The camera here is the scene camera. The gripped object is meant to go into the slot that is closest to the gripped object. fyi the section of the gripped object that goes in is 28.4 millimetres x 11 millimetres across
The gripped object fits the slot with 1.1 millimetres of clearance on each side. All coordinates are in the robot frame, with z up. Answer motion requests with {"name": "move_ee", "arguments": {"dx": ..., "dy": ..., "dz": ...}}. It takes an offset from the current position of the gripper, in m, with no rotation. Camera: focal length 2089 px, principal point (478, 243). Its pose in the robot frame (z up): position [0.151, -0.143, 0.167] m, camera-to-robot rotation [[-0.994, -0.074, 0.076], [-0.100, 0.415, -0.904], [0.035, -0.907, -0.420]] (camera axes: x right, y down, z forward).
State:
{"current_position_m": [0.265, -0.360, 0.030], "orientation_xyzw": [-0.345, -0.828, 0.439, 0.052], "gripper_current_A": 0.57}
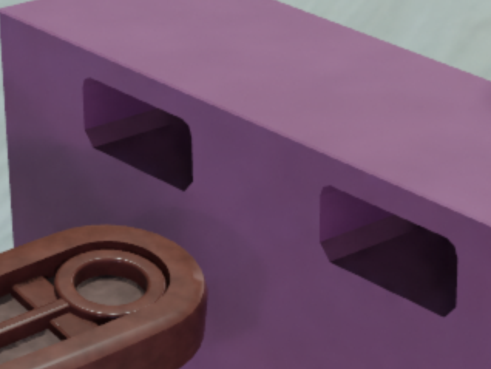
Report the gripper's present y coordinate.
-0.360 m

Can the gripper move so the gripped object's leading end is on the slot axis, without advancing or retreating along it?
{"name": "move_ee", "arguments": {"dx": -0.011, "dy": 0.009, "dz": 0.000}}
